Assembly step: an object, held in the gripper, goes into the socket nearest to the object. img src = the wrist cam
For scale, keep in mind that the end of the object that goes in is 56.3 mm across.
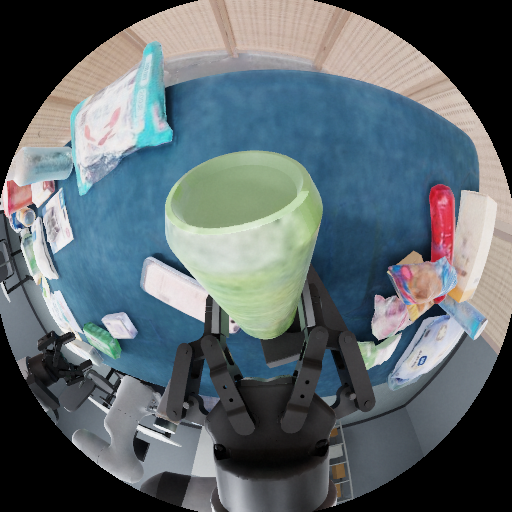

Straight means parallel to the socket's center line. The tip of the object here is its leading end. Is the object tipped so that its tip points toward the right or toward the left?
Its tip points toward the left.

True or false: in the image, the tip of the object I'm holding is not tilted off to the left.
False

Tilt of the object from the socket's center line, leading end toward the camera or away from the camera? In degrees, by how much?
away, 11 deg

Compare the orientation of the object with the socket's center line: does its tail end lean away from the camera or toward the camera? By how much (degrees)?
toward, 11 deg

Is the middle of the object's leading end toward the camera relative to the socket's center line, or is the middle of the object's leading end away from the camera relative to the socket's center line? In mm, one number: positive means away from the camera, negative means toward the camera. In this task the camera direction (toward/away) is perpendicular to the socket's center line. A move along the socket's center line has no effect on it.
-7.1

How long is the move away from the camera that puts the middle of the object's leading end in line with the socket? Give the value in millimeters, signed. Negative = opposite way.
+7.1

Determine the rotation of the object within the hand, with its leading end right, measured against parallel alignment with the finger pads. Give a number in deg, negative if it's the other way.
0
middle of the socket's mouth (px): (292, 305)
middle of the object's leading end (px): (266, 313)
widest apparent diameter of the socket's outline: 58 px
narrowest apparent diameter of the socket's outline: 50 px
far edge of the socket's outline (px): (287, 282)
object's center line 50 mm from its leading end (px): (262, 295)
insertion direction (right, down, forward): [0.20, 0.70, 0.69]
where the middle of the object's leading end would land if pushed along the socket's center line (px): (267, 316)
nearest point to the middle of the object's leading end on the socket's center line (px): (292, 302)
